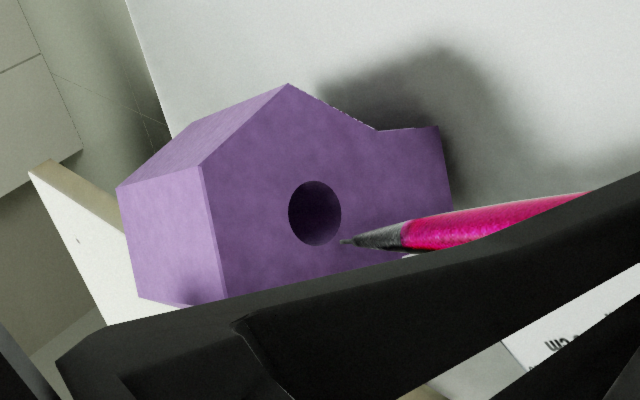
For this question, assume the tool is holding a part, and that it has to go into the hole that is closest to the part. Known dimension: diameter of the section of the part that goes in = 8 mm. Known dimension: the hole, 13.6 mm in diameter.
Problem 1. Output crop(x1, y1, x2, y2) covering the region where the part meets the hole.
crop(230, 110, 470, 350)
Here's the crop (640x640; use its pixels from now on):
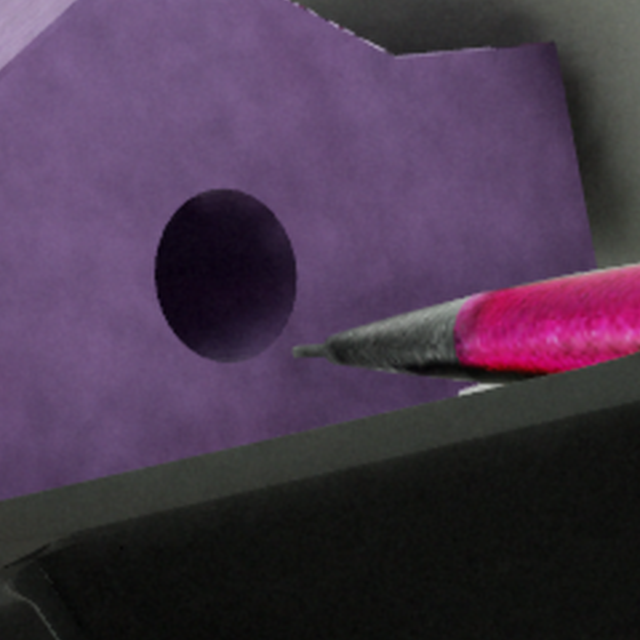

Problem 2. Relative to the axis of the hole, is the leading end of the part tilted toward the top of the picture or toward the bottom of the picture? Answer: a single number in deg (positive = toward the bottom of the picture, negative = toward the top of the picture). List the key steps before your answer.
Leading end at (296, 352)
30 mm back along its center line: (587, 331)
If it were straight, that would be at (579, 343)
The difference has a component of 11.7 px toward the top of the picture
At about 15.42 px/mm, that's 11.7 / 15.42 = 0.8 mm
Its rear end leans asin(0.8 / 30) = 2° that way, so its leading end points toward the bottom of the picture
=> +2

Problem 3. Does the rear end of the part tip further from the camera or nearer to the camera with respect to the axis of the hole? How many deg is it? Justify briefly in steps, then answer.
If it were straight, the part would be seen about 38° from end-on
It's seen about 39° from end-on
Its rear end leans 39 - 38 = 1° further from the camera, so its leading end points nearer to the camera
=> 1 deg further

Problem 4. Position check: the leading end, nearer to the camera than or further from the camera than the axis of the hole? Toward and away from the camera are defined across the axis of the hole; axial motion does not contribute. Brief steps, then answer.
Leading end at (296, 352), hole at (228, 275)
Gap along the axis ≈ 0.8 mm
Pushed straight in, it lands at (290, 352)
Its miss has a component of 57.3 px further from the camera
Scale that way ≈ 10.2 px/mm
Offset = 57.3 / 10.2 = 5.6 mm
=> Further

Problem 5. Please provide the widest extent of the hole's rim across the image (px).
175

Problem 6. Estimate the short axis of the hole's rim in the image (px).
141

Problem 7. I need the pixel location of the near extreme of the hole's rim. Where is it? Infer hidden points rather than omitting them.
(154, 278)

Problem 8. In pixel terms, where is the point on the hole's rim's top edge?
(222, 188)

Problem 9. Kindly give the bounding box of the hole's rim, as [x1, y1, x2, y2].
[154, 189, 296, 362]

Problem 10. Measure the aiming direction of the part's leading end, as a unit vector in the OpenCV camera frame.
[-0.60, 0.10, 0.79]

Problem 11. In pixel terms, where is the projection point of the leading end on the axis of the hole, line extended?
(234, 274)
